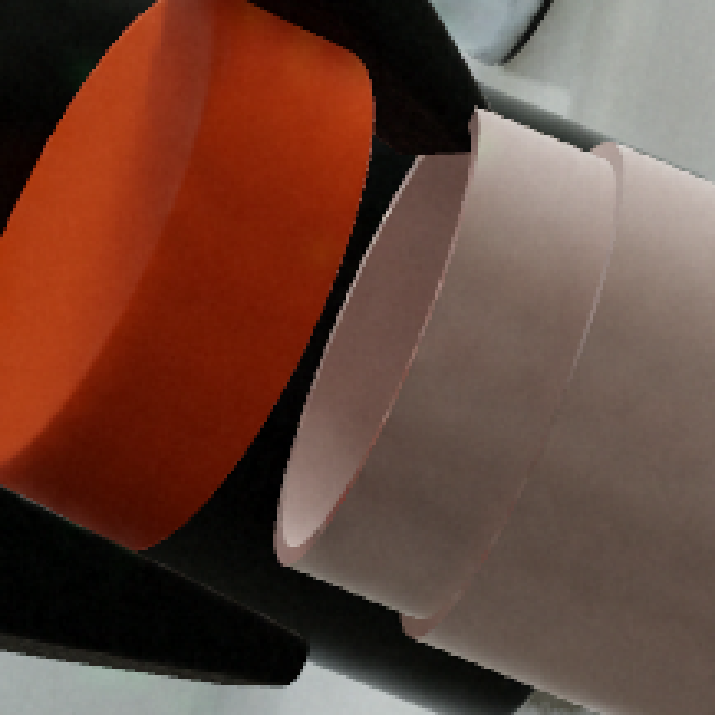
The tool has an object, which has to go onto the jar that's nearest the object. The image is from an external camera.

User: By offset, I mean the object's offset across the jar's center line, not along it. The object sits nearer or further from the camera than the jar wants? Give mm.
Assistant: Nearer, 9.2 mm.
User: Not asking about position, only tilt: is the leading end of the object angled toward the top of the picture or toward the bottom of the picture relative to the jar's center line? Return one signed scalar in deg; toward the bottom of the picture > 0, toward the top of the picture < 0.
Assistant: 3
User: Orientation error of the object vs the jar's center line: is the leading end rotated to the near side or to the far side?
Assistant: Far side
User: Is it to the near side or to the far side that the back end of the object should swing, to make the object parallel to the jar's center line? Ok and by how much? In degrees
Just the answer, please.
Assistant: 8 deg to the far side
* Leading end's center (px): [234, 301]
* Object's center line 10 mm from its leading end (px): [148, 261]
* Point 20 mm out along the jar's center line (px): [195, 260]
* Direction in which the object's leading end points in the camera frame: [0.86, 0.40, 0.30]
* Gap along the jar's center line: 16.1 mm
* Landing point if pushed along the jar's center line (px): [381, 361]
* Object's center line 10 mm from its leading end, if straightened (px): [143, 264]
